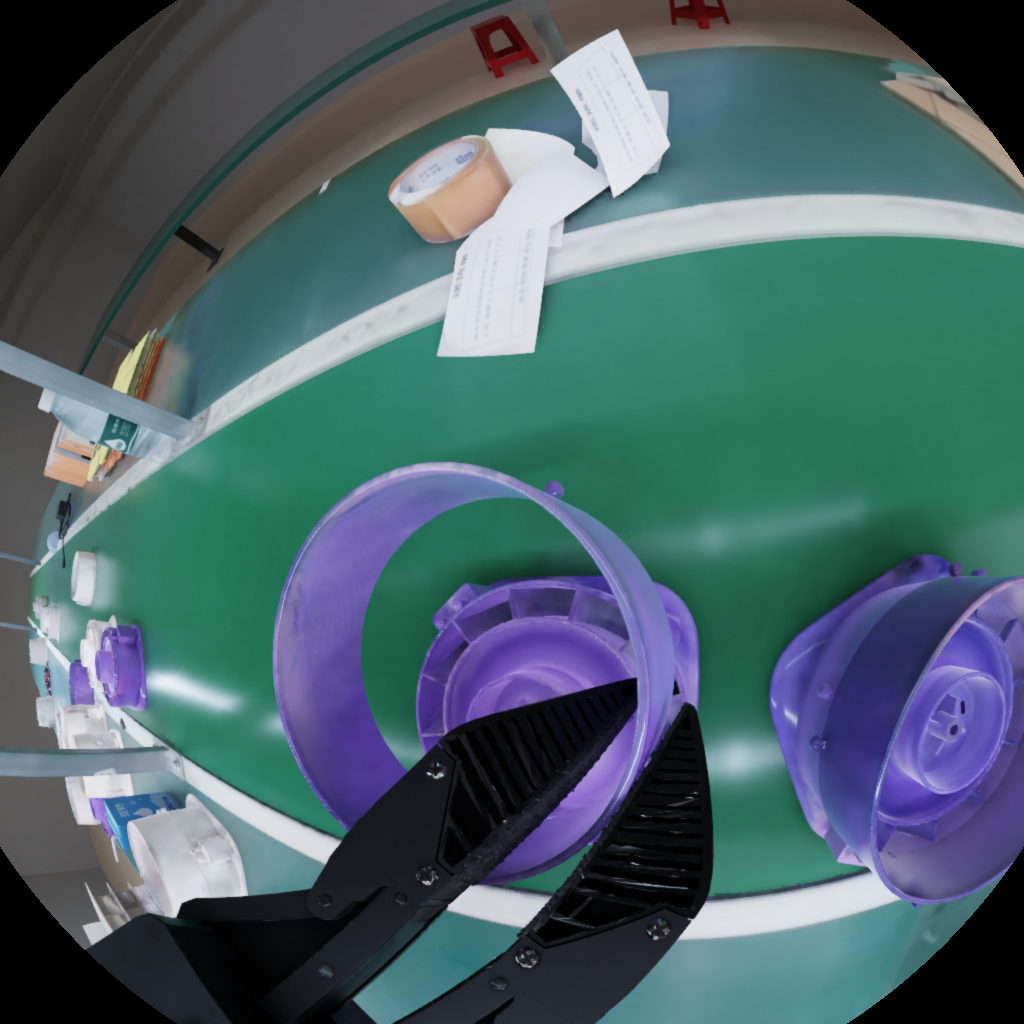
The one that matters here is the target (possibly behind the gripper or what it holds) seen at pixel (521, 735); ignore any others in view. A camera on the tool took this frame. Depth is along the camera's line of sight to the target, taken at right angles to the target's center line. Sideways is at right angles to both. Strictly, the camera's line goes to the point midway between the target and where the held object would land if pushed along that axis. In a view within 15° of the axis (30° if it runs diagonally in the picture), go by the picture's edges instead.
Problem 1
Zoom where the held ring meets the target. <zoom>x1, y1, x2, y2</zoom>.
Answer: <zoom>270, 440, 840, 1010</zoom>
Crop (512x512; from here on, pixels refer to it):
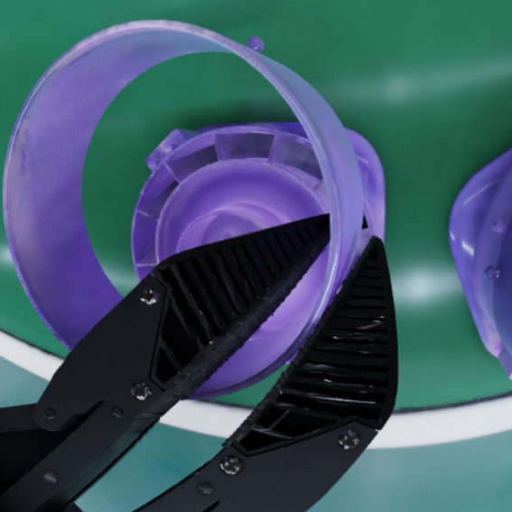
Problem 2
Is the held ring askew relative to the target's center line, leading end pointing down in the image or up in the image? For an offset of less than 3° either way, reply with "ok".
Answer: ok
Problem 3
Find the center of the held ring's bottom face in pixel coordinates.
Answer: (197, 203)
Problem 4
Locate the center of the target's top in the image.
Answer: (225, 265)
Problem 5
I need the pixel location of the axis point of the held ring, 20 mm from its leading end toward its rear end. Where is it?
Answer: (173, 209)
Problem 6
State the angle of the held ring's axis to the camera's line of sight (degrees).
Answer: 26
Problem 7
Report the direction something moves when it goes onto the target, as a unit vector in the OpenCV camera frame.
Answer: [0.39, 0.22, 0.90]
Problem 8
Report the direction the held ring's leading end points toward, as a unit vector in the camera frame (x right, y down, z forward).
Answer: [0.38, 0.21, 0.90]
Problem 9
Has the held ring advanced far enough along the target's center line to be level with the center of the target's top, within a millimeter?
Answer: No
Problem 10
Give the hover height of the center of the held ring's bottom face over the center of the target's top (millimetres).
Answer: 16.3
